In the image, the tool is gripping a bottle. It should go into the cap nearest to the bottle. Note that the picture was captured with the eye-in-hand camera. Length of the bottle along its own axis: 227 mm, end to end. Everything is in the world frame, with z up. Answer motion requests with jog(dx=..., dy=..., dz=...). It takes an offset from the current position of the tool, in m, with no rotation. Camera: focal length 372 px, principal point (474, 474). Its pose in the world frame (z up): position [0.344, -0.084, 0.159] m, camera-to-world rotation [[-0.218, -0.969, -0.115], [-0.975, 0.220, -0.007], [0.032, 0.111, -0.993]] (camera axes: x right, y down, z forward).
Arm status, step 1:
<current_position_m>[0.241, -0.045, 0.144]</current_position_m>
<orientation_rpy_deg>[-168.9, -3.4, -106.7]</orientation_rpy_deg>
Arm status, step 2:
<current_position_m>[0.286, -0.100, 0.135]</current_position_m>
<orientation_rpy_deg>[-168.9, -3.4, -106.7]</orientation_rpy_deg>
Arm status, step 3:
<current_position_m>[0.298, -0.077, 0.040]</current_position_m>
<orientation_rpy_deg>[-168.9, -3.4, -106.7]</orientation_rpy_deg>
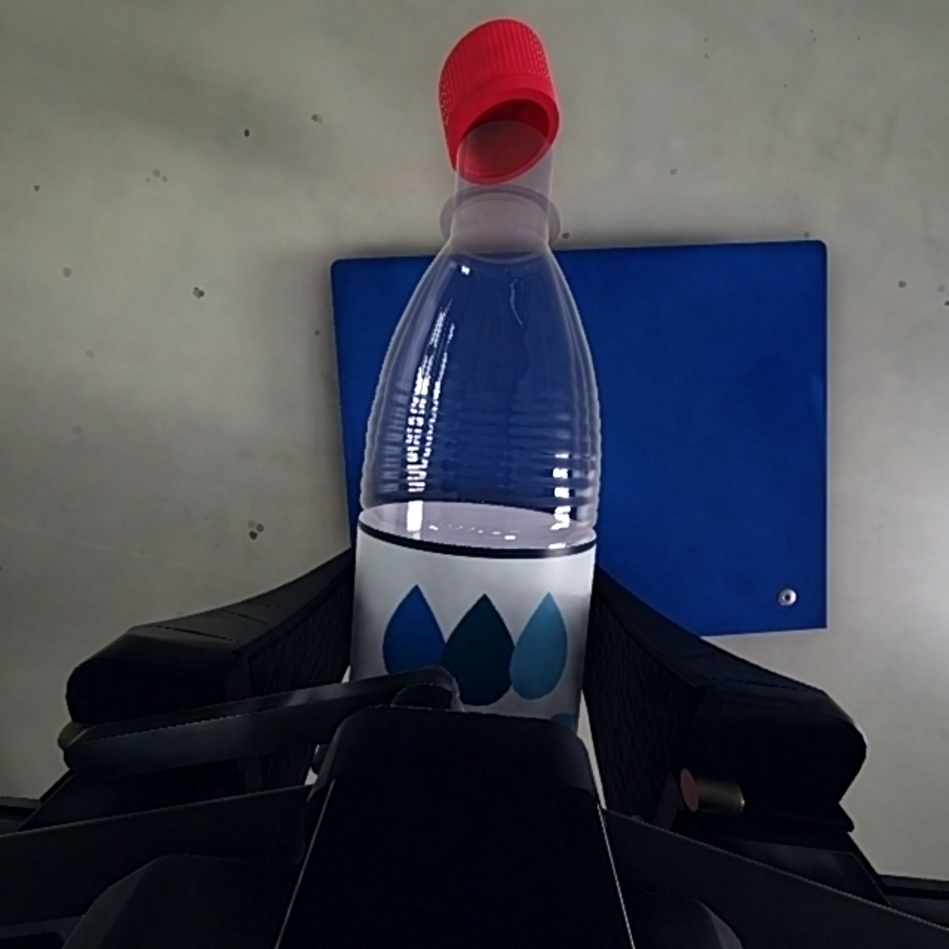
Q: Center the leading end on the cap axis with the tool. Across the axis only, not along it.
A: jog(dx=0.000, dy=-0.003, dz=-0.009)
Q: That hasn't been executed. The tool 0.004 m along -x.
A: jog(dx=-0.004, dy=0.000, dz=0.000)
